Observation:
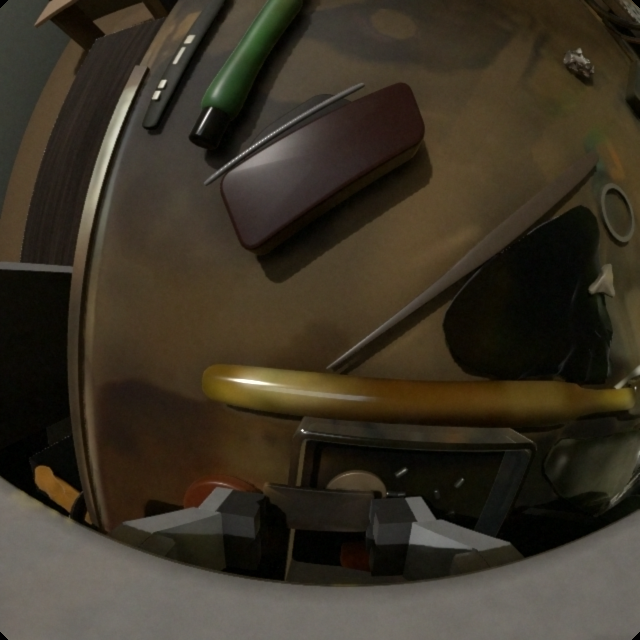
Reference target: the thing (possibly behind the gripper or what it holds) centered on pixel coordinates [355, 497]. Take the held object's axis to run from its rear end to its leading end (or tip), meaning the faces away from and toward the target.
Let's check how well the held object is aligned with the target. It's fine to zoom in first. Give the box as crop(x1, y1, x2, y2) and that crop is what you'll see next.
crop(200, 390, 410, 600)
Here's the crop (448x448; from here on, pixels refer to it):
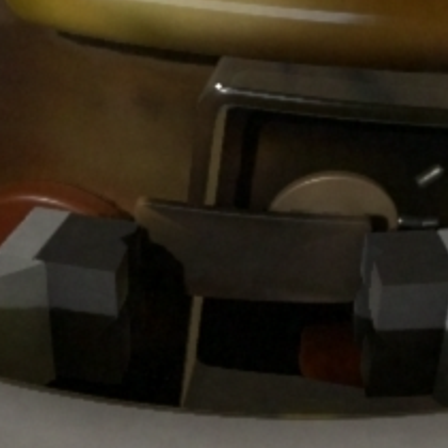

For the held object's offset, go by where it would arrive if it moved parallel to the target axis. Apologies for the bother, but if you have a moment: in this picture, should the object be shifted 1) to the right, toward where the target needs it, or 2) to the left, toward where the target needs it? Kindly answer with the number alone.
1

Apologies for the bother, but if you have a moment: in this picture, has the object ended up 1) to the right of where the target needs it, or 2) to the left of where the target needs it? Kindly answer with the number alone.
2

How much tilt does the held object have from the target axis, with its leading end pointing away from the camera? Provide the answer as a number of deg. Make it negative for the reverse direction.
1

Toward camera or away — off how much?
3.8 mm toward the camera.

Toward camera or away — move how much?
3.8 mm away from the camera.

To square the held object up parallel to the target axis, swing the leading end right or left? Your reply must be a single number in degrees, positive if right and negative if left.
1
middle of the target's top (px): [332, 229]
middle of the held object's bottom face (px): [252, 250]
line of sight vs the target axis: 38°
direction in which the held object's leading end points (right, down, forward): [0.03, -0.07, 1.00]
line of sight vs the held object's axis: 39°

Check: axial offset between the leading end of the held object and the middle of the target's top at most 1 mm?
no
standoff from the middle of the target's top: 9.6 mm
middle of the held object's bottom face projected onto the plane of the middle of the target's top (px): [256, 210]
